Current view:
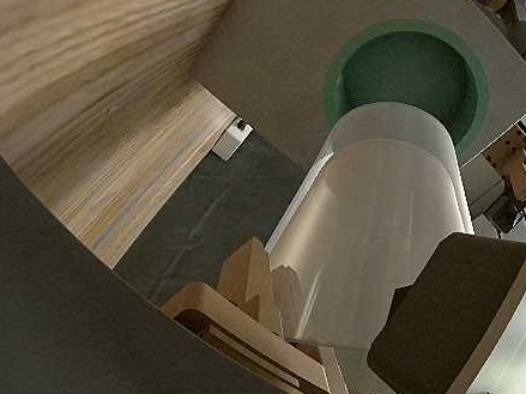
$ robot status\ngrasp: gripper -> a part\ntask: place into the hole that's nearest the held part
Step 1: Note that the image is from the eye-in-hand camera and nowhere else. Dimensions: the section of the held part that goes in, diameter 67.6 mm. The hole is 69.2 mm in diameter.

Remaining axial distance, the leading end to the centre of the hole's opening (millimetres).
10 mm
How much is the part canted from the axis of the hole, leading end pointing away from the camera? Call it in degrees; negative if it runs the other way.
-17
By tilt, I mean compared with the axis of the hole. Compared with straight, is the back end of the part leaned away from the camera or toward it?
Away from the camera
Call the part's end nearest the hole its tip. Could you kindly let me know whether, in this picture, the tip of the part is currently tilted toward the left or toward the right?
The tip is tilted toward the right.
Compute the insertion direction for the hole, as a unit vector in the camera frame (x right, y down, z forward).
[0.17, -0.46, 0.87]
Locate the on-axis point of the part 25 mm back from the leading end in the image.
(385, 189)
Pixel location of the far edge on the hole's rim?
(405, 164)
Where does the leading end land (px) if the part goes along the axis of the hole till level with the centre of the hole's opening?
(391, 139)
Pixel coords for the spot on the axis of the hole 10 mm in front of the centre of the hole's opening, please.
(406, 110)
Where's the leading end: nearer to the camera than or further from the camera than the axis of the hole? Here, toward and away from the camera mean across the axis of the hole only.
further
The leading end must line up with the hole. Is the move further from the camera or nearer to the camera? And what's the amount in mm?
20 mm nearer
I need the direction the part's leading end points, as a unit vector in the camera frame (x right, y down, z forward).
[0.21, -0.70, 0.69]
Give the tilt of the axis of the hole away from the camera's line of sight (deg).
22
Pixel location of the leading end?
(391, 148)
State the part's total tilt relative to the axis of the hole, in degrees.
17
